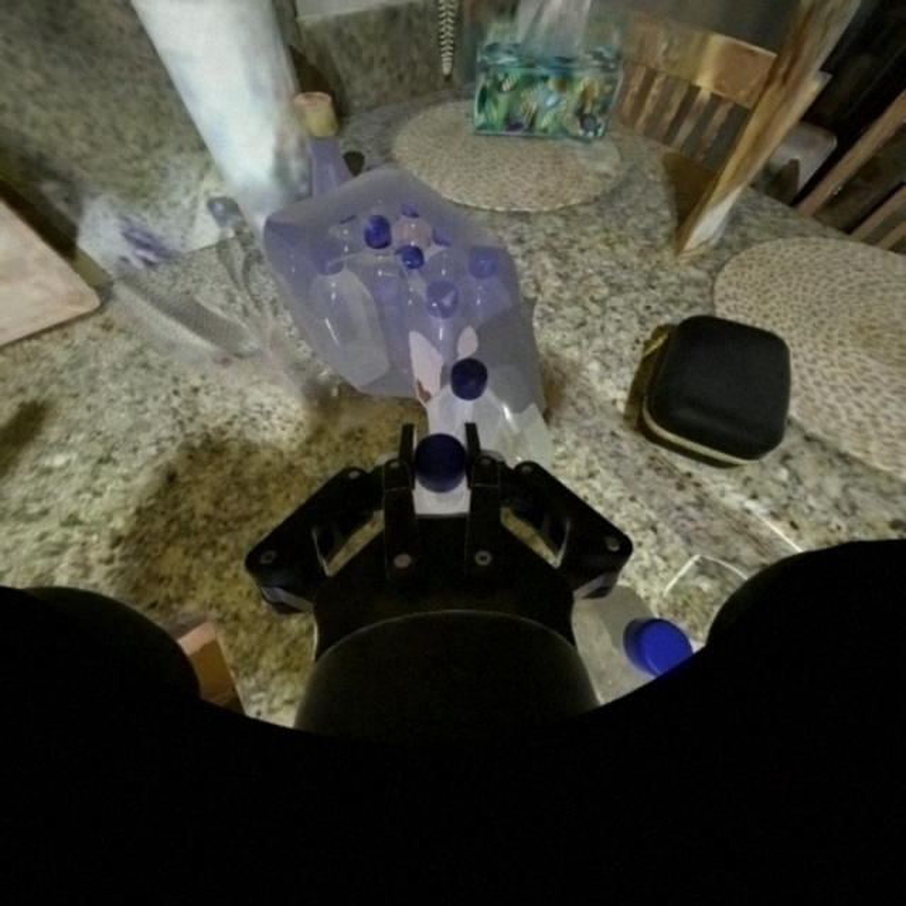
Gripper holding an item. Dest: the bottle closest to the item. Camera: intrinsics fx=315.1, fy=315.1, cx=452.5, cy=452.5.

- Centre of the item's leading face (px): (440, 469)
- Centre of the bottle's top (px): (444, 483)
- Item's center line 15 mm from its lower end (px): (439, 458)
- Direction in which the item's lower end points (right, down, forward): [-0.01, 0.50, 0.87]
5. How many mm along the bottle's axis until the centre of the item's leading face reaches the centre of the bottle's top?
Unclear from this far: roughly 23 to 45 mm. A closer look would settle it.
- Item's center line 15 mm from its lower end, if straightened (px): (440, 459)
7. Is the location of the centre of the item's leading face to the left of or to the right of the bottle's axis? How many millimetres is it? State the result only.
2 mm left
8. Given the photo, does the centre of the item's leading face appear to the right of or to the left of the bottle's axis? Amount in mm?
2 mm left
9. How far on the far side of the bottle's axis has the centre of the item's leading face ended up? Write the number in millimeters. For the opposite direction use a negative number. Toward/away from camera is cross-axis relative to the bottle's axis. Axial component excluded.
0
